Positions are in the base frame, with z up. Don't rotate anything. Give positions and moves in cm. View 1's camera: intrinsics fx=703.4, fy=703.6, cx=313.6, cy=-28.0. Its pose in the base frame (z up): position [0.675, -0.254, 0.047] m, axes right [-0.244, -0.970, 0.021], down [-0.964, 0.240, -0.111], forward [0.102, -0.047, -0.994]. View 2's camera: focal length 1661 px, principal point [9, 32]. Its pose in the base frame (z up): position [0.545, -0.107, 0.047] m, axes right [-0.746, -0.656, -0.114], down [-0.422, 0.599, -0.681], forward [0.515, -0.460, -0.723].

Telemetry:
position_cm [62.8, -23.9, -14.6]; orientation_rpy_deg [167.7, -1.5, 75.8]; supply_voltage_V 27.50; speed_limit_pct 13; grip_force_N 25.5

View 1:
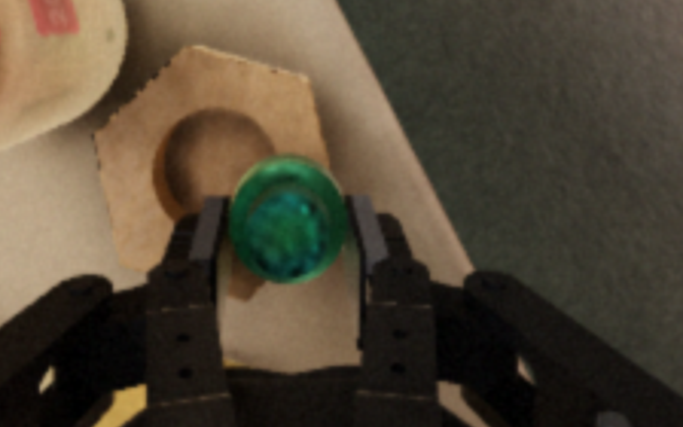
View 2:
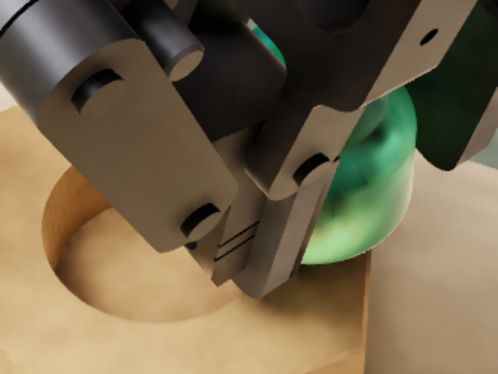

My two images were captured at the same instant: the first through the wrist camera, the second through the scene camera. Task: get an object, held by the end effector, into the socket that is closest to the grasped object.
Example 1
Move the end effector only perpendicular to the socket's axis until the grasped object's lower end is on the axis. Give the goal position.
[64.3, -22.1, -14.6]
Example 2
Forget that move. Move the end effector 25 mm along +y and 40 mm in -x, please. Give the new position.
[58.8, -21.4, -14.6]
